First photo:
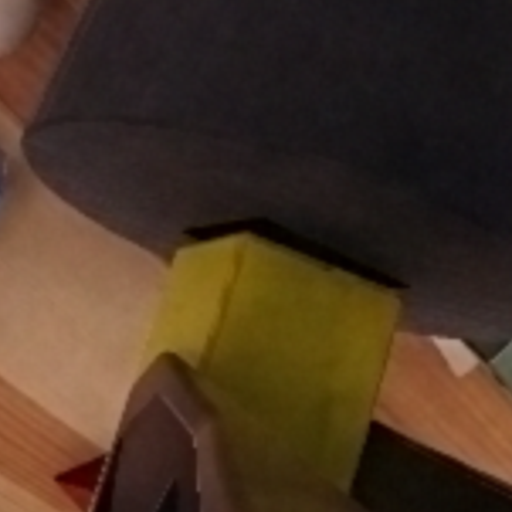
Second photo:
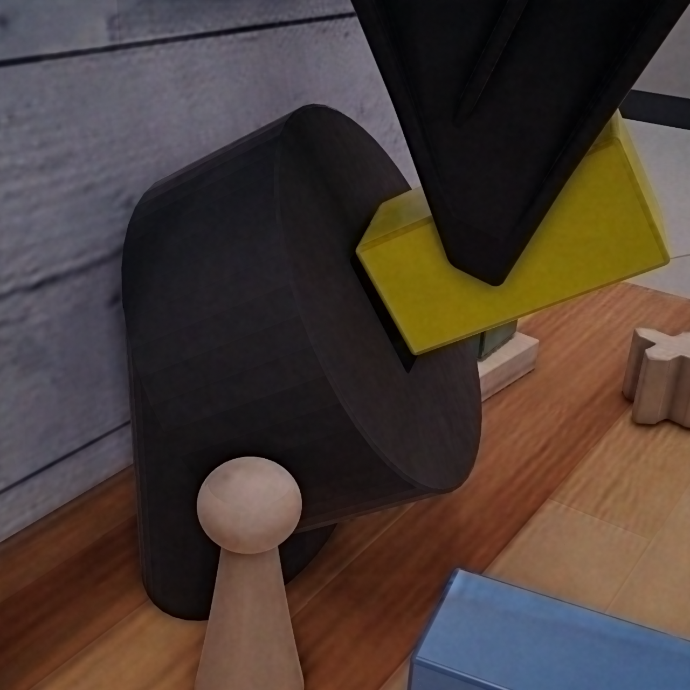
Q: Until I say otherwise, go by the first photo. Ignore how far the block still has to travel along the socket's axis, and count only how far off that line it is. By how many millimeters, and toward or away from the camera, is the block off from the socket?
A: 5.1 mm toward the camera.
